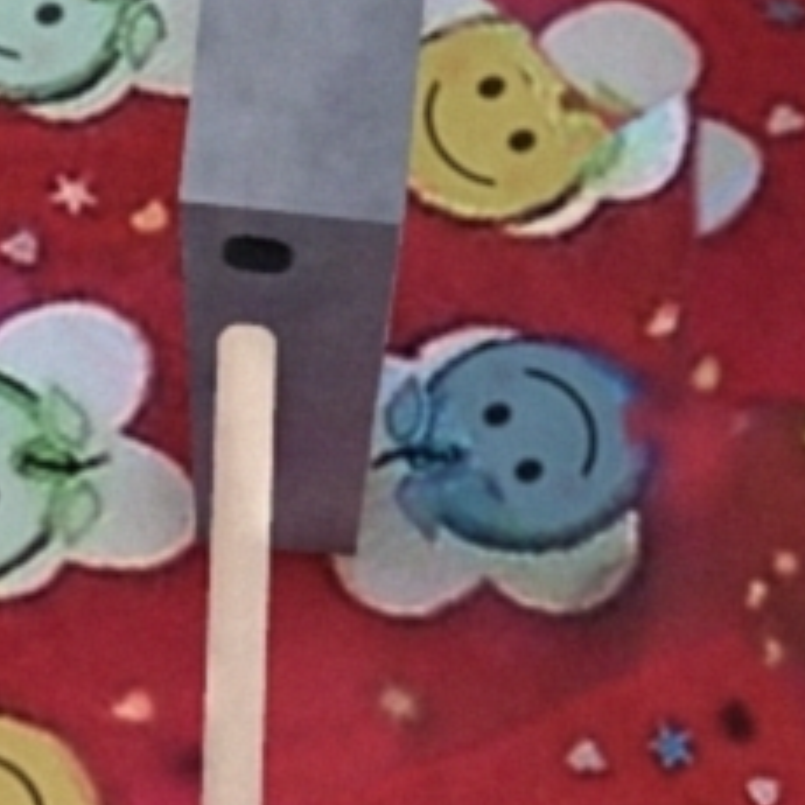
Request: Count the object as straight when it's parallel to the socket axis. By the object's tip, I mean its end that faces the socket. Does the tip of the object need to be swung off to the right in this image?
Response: Yes.
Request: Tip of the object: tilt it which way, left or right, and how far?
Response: 4° to the right
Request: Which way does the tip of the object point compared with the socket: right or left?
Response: Left
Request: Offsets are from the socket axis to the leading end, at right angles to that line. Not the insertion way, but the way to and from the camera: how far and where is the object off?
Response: 2.4 mm too far from the camera
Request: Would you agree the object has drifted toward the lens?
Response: No
